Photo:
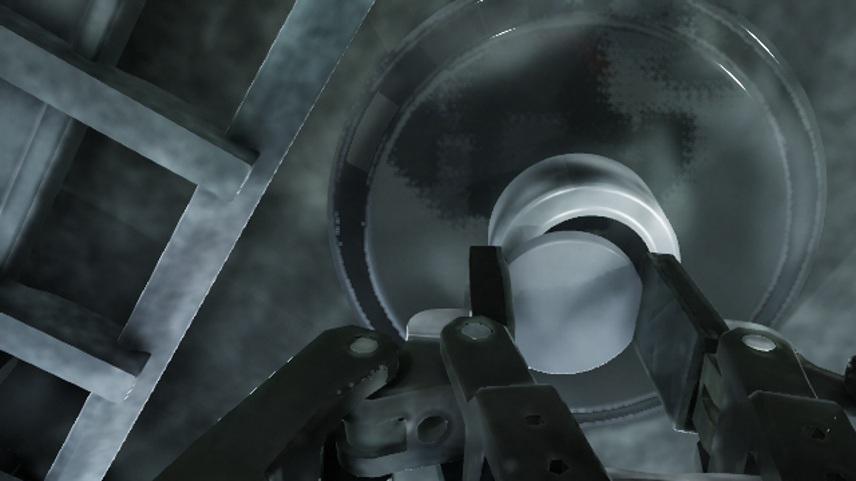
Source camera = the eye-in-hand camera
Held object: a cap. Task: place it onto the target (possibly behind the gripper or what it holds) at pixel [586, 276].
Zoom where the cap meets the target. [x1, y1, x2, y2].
[360, 120, 660, 420]
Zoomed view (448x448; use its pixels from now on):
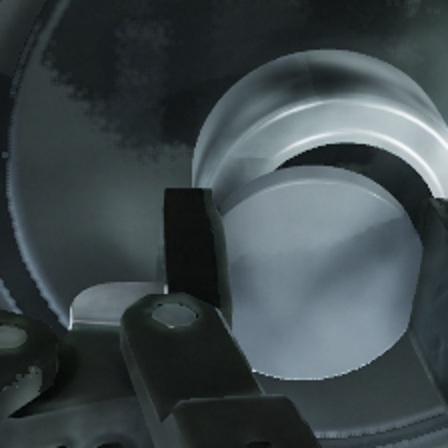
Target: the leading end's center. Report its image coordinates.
(304, 266)
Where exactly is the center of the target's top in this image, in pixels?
(339, 234)
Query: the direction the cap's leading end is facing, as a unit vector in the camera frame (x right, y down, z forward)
[0.02, -0.42, 0.91]
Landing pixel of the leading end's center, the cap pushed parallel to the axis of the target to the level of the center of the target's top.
(299, 244)
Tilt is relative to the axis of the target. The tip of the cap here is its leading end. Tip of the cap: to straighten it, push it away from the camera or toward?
Away
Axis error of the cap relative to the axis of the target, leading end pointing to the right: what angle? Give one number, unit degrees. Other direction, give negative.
-1.8
